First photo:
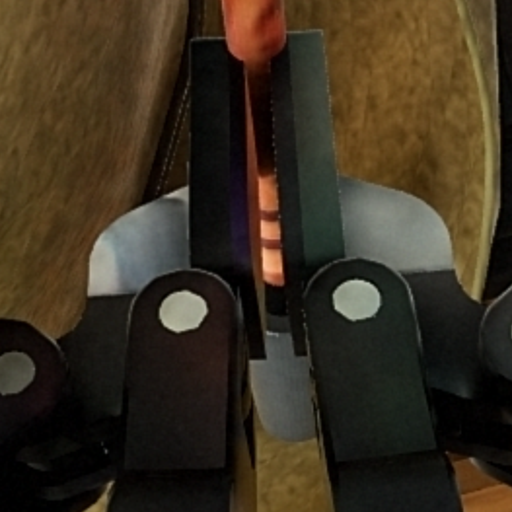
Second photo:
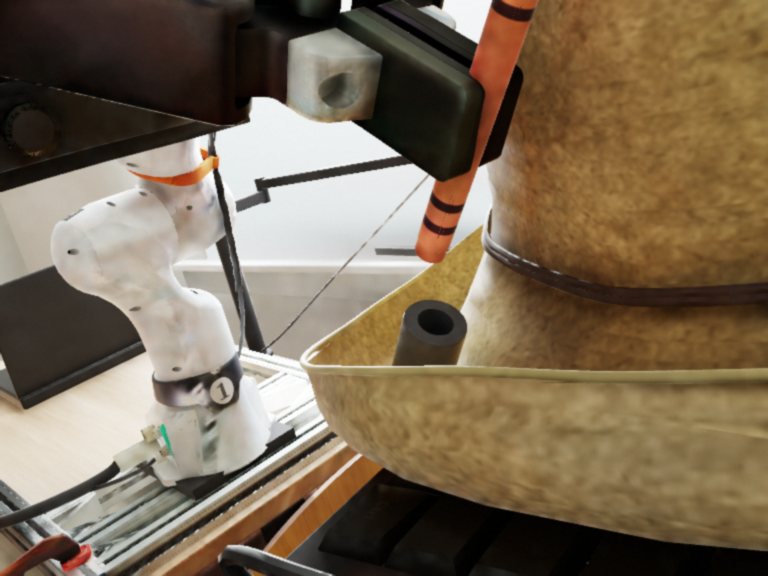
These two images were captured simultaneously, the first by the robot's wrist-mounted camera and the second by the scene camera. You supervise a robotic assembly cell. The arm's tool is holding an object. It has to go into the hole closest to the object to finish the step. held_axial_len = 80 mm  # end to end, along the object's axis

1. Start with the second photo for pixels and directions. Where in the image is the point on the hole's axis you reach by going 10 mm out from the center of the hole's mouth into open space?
x=443, y=292
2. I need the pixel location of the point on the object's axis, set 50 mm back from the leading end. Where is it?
x=493, y=64
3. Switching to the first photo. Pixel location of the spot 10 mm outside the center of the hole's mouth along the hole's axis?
x=279, y=261
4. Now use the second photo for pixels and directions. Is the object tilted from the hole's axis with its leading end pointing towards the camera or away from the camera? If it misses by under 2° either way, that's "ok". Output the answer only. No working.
Away
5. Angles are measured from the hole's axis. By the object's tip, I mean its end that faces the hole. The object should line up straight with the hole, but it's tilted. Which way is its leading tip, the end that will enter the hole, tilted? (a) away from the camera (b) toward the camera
a
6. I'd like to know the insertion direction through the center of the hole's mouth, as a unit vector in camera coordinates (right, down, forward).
[-0.15, 0.73, 0.66]
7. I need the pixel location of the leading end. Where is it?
x=429, y=253
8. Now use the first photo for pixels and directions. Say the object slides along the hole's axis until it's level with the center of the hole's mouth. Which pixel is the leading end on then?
x=287, y=325
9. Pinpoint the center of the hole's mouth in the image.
x=283, y=293
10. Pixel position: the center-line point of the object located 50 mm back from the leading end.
x=254, y=24
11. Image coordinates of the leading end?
x=280, y=267
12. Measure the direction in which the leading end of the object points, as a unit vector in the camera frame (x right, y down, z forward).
[0.04, 0.69, 0.73]
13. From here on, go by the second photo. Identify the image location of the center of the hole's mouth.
x=435, y=321
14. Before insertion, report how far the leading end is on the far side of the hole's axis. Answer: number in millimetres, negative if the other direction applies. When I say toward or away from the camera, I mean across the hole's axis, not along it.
3
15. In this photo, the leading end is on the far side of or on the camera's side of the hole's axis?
Far side
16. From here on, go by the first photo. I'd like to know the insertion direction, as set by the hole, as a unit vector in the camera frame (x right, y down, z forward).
[0.03, 0.63, 0.78]
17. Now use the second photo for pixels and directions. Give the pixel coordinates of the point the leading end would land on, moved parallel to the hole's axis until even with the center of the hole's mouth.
x=416, y=307
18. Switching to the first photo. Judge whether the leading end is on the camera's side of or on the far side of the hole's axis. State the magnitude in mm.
Camera's side, 7 mm
